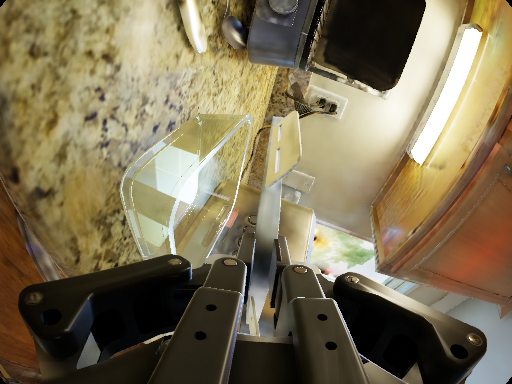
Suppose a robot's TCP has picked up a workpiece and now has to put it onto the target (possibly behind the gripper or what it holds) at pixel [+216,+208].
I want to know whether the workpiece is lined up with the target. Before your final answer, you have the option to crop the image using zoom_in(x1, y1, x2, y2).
zoom_in(70, 84, 370, 384)
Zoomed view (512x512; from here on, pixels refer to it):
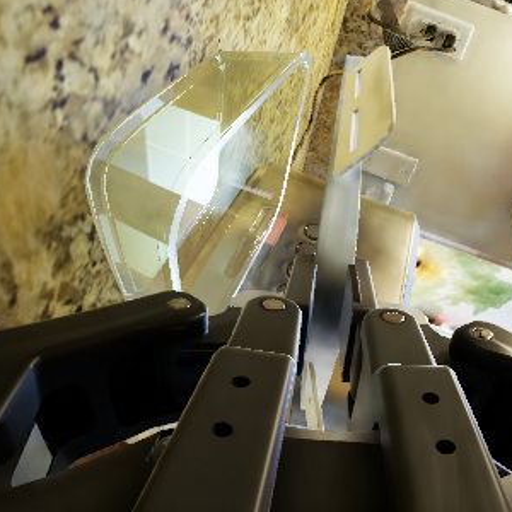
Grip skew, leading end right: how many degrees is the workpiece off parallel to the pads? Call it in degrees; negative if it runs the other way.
-88
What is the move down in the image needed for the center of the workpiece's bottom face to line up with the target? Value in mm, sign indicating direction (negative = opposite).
0.8
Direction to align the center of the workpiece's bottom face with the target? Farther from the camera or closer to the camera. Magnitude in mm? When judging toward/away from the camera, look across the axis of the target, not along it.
Hard to tell from this view: somewhere between 12.0 mm closer and 7.0 mm farther. I'd look again from closer, or from another side.
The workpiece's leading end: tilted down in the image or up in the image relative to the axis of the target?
down
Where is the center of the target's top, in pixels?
[249, 211]
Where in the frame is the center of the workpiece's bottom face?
[323, 239]
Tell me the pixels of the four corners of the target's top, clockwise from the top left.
[318, 38], [280, 212], [193, 375], [157, 209]
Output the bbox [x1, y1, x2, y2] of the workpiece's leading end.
[299, 39, 348, 416]
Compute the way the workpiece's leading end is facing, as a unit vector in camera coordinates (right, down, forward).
[-0.99, -0.12, 0.05]
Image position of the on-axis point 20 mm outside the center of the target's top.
[280, 224]
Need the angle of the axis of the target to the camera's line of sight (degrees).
77 degrees
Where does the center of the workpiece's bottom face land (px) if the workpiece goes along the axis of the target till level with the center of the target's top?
[250, 210]
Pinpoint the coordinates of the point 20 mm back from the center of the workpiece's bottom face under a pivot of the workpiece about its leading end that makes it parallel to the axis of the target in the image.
[355, 251]
